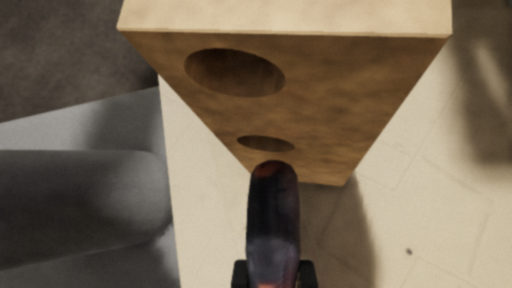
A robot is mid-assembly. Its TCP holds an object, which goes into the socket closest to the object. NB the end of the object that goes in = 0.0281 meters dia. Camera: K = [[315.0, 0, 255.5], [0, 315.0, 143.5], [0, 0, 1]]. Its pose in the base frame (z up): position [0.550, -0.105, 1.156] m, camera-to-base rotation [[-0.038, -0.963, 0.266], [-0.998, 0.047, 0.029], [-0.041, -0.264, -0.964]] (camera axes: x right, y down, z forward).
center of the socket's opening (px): [265, 144]
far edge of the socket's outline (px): [265, 151]
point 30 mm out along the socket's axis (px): [258, 203]
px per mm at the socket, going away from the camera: 0.5
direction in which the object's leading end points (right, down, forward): [0.01, -0.97, 0.26]
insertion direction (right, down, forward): [0.13, -0.96, 0.26]
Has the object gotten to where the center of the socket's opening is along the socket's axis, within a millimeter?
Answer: no
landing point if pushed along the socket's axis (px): [274, 151]
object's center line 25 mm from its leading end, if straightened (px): [268, 206]
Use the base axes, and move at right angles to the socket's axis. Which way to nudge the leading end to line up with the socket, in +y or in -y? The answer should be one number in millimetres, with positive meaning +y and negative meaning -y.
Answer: +4.8
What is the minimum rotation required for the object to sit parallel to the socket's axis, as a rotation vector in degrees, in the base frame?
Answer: [0, 0, -7]
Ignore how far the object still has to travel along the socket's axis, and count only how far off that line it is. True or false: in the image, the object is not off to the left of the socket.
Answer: True
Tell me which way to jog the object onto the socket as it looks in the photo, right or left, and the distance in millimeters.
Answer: Left, 5.2 millimeters
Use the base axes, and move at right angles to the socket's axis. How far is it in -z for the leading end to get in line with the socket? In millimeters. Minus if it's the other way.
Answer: -13.6
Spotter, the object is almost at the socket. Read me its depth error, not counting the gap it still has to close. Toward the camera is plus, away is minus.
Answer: -13.5 mm
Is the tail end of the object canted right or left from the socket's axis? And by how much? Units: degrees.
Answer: 7° right
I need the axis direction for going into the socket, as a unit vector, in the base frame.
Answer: [0.99, -0.17, 0.00]
